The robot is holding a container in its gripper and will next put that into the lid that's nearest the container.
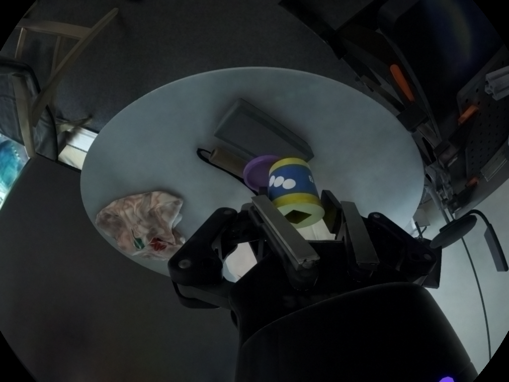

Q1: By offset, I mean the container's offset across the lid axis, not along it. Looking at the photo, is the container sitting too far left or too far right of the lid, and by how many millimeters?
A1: Too far right, 22.4 mm

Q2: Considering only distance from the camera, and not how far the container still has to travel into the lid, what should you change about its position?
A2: Move it farther from the camera

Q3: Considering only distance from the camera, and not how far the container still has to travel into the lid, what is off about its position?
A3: It is too close to the camera

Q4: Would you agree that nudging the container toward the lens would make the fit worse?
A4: Yes

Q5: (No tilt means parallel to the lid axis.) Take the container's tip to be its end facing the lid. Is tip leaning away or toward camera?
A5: toward

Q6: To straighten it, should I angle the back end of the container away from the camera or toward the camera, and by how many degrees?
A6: Toward the camera, 6 degrees

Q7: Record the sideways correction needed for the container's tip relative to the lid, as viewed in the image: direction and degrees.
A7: Left, 3°

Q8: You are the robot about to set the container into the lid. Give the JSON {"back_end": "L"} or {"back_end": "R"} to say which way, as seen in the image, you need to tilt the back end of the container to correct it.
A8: {"back_end": "R"}
